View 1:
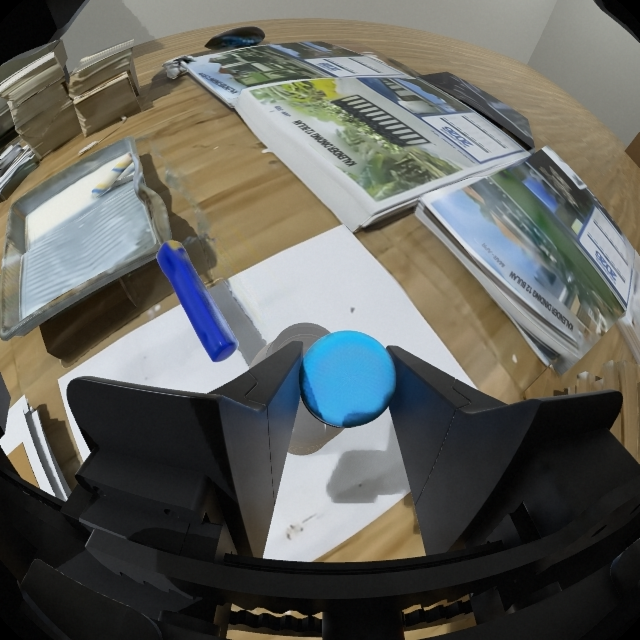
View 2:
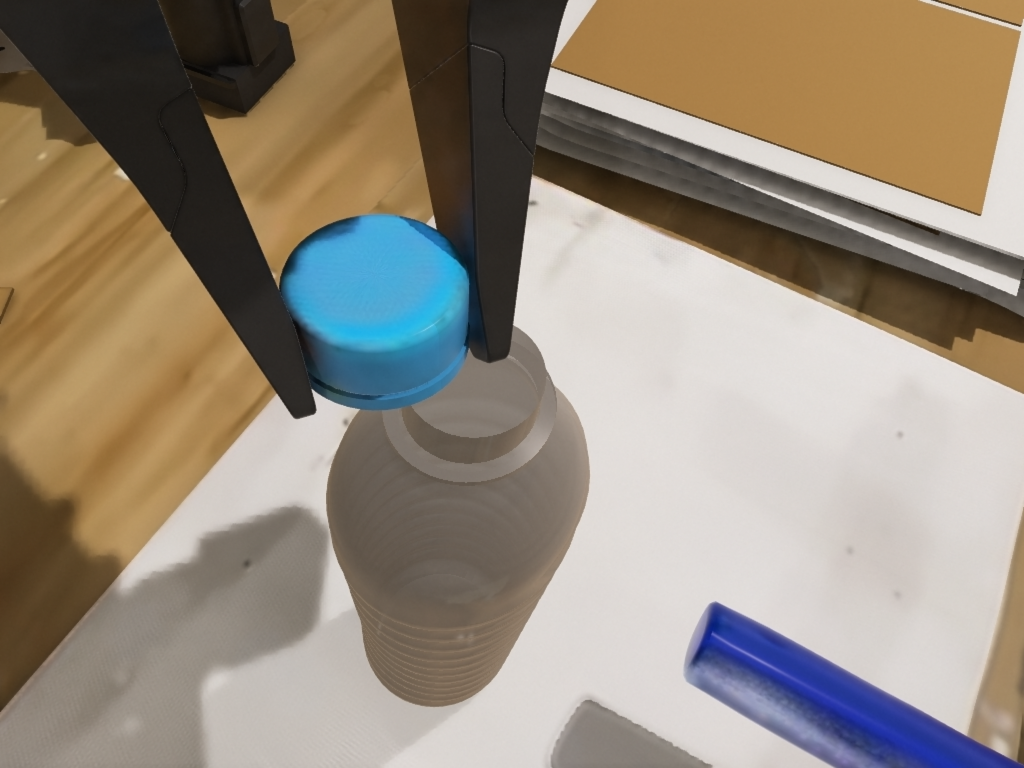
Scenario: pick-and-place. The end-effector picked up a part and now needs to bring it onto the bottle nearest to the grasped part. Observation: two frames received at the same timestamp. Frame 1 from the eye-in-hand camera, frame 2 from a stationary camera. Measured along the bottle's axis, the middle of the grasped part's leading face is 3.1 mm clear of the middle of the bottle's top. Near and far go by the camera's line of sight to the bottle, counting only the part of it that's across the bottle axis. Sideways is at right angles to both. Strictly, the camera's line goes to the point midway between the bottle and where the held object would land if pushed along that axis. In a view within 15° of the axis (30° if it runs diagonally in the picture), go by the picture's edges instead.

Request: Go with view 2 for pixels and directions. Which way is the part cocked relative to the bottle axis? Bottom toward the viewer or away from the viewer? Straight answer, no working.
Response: Toward
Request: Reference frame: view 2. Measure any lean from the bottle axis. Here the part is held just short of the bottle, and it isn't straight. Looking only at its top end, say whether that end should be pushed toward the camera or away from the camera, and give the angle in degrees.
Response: Toward the camera, 5.6°
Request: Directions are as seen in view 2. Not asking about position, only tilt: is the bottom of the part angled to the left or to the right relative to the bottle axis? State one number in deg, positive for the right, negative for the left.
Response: -1.4
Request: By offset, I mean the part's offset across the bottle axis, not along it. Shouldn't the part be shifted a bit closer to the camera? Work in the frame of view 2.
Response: Yes
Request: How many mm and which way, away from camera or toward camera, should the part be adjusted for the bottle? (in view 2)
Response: 7.1 mm toward the camera.
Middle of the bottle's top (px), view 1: x=306, y=353
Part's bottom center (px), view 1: x=343, y=383
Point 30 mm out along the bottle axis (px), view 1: x=313, y=320
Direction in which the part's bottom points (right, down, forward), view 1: [-0.05, 0.34, 0.94]
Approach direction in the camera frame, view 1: [-0.11, 0.41, 0.90]
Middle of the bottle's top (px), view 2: x=474, y=373
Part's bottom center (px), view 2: x=380, y=337
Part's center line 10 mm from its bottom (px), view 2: x=376, y=299
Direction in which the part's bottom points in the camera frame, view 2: [-0.06, 0.60, 0.80]
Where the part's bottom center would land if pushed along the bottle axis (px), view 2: x=382, y=347
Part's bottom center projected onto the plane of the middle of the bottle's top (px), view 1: x=341, y=385
